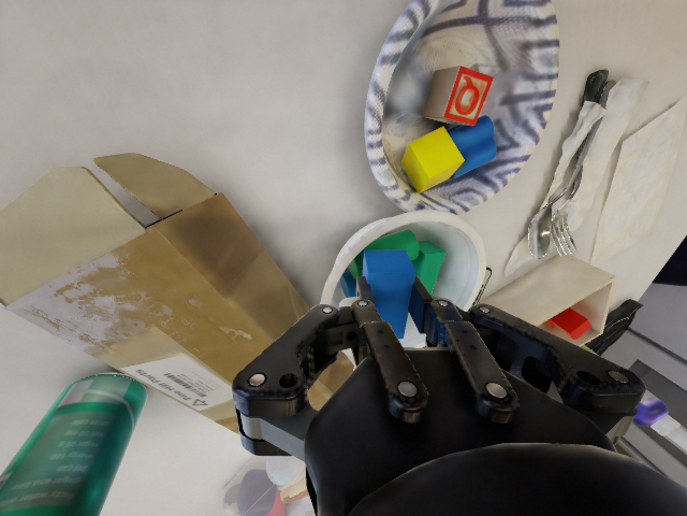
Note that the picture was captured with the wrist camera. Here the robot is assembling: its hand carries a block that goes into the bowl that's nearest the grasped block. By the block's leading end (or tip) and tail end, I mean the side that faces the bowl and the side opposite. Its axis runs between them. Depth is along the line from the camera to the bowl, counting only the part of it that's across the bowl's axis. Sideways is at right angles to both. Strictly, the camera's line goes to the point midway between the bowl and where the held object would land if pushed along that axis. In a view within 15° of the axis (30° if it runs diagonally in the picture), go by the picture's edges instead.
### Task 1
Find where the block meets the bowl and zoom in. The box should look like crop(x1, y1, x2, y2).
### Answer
crop(150, 40, 550, 440)
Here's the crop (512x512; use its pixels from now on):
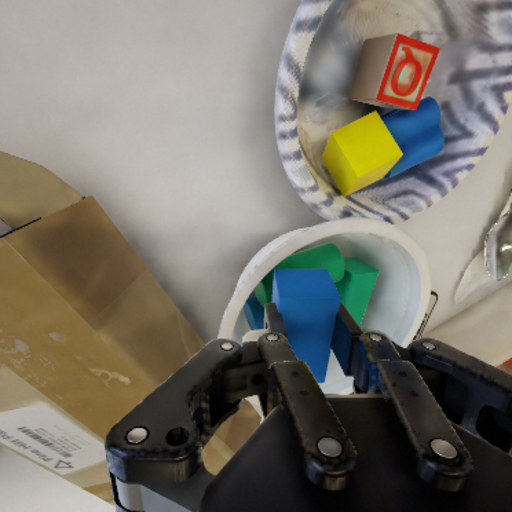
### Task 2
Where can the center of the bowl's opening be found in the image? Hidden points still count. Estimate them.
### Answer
x=330, y=329
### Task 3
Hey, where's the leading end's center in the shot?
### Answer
x=295, y=311
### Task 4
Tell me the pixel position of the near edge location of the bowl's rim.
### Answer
x=280, y=260
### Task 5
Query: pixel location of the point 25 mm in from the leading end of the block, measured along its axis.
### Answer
x=303, y=339
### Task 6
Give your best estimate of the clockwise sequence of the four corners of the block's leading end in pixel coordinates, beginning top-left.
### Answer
x=273, y=268, x=327, y=268, x=314, y=348, x=268, y=348
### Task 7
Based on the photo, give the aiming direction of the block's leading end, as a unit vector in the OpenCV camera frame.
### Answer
[-0.02, -0.51, 0.86]
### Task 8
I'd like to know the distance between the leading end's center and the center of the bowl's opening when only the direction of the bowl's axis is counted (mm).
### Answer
4 mm
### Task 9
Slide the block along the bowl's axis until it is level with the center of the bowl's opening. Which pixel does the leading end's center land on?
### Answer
x=293, y=308
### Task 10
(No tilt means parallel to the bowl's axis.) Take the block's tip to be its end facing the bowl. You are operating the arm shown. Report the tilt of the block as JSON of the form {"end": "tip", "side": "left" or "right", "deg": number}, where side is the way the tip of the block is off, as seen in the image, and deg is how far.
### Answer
{"end": "tip", "side": "right", "deg": 12}
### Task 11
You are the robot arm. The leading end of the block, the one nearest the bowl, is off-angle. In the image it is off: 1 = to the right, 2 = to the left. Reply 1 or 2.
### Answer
1
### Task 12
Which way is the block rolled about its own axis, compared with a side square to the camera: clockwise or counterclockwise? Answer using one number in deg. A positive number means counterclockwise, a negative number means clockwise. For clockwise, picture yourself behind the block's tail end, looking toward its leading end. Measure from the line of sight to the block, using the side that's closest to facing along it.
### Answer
-17
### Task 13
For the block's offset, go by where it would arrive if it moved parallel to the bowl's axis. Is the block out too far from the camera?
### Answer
No
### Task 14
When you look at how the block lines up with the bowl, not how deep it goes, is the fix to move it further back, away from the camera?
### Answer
Yes
